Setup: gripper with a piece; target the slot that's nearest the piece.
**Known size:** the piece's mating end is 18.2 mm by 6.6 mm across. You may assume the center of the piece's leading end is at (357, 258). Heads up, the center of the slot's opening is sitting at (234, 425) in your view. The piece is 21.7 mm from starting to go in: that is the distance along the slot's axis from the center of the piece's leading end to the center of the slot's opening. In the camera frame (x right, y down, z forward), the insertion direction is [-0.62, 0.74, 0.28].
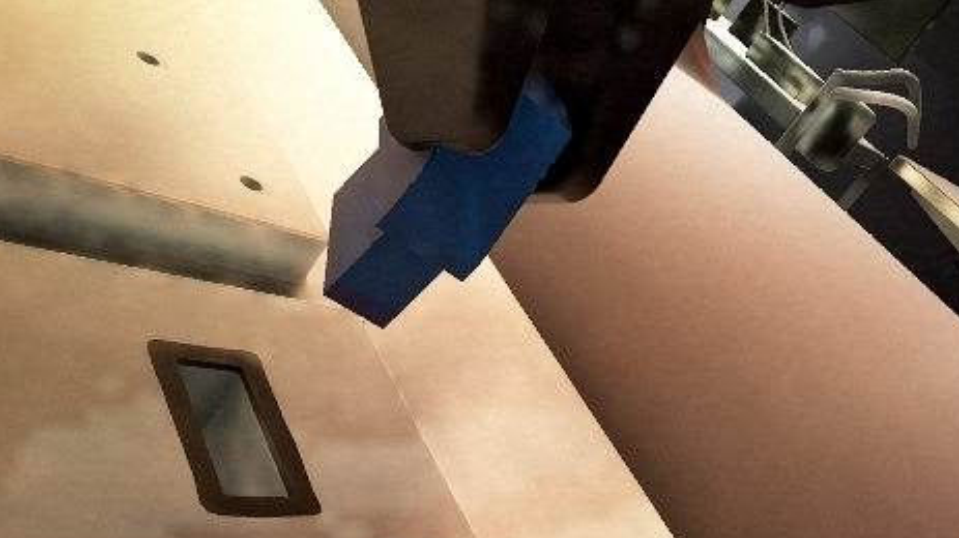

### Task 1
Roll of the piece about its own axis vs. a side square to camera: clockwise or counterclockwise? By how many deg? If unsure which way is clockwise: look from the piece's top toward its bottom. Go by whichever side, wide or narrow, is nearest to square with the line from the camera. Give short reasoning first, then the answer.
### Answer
Across its bottom, its midline runs from (328, 240) to (384, 275)
Square to the camera, that would run from (330, 235) to (382, 280)
So it's rolled about 21° counterclockwise
So: Counterclockwise, 21°

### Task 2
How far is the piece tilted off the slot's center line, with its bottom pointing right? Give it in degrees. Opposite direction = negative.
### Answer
-9

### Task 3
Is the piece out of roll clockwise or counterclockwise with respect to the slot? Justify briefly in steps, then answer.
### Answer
Across its bottom, its midline runs from (328, 240) to (384, 275)
Matched to the slot, that would run from (329, 248) to (383, 267)
So it's rolled about 21° clockwise
So: Clockwise

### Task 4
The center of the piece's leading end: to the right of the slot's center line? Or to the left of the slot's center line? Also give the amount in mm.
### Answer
Right, 0.8 mm

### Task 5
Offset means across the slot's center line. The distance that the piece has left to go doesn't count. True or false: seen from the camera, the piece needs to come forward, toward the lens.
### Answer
True

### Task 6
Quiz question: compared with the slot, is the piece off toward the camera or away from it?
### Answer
Away from it

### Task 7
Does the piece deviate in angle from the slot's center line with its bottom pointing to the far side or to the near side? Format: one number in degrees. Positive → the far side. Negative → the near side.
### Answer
2

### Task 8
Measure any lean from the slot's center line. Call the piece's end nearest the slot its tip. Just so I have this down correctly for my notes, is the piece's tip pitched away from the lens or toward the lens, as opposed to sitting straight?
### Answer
Away

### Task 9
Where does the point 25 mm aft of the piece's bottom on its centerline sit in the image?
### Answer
(525, 87)

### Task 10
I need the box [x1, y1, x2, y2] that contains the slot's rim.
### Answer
[173, 357, 296, 497]

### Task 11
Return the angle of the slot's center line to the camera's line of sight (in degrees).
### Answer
53°

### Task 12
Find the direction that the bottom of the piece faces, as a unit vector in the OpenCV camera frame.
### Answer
[-0.73, 0.63, 0.26]

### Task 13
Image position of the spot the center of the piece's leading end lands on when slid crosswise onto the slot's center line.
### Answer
(340, 268)

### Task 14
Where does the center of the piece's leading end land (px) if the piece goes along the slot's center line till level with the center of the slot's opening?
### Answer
(253, 410)

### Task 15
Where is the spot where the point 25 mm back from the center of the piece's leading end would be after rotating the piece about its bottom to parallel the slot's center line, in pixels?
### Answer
(493, 57)
